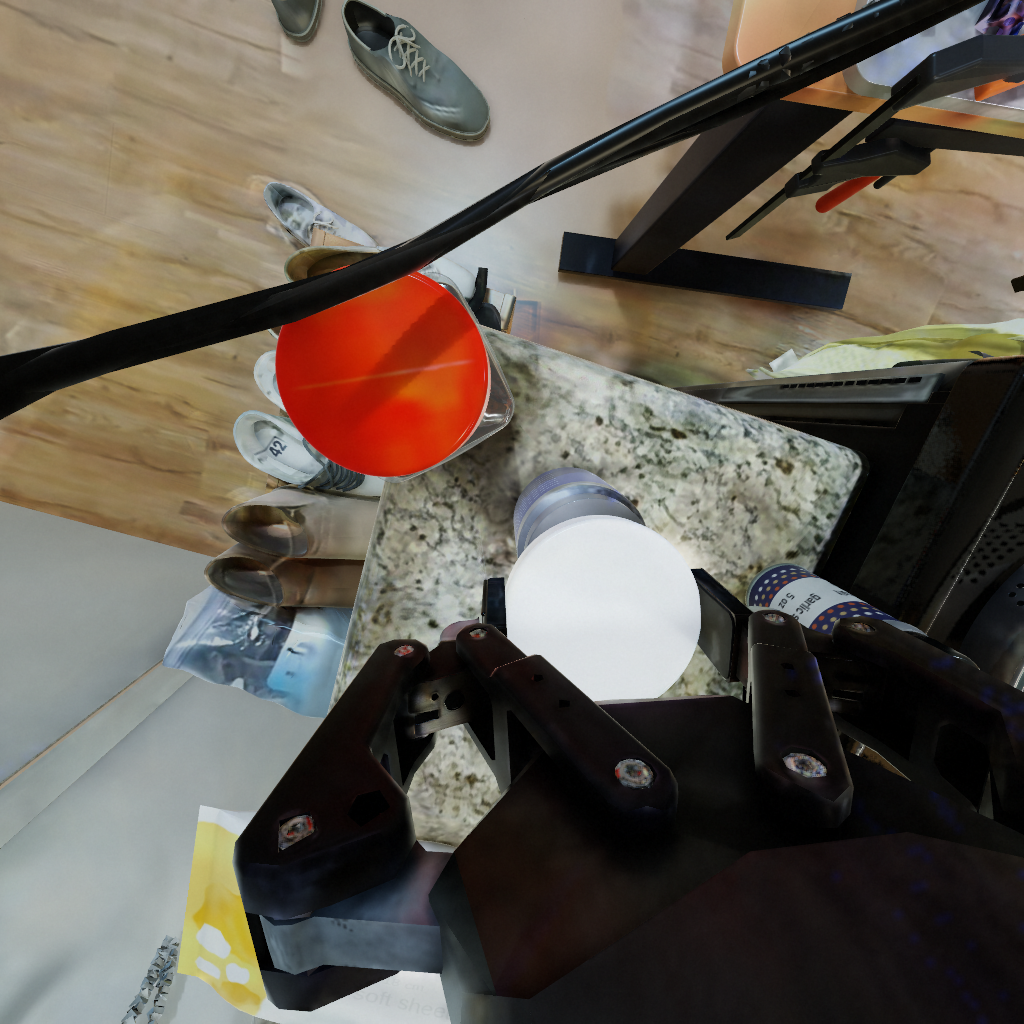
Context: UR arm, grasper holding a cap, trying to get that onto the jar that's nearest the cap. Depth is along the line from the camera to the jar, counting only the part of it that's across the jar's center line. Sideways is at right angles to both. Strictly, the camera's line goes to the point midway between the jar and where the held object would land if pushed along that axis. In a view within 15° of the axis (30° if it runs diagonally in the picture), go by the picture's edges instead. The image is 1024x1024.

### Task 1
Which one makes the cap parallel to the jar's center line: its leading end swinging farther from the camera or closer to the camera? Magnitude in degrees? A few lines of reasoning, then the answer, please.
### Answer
Leading end at (596, 609)
10 mm back along its center line: (602, 617)
If it were straight, that would be at (603, 622)
The difference has a component of 4.9 px closer to the camera
At about 2.77 px/mm, that's 4.9 / 2.77 = 1.8 mm
Its rear end leans asin(1.8 / 10) = 10° that way, so its leading end points farther from the camera
Answer: Closer, 10°
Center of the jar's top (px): (589, 561)
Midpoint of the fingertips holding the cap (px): (590, 593)
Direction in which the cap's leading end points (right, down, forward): [-0.01, -0.05, 1.00]
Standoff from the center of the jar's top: 47.0 mm
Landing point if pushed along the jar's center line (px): (573, 562)
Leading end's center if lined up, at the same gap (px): (616, 607)
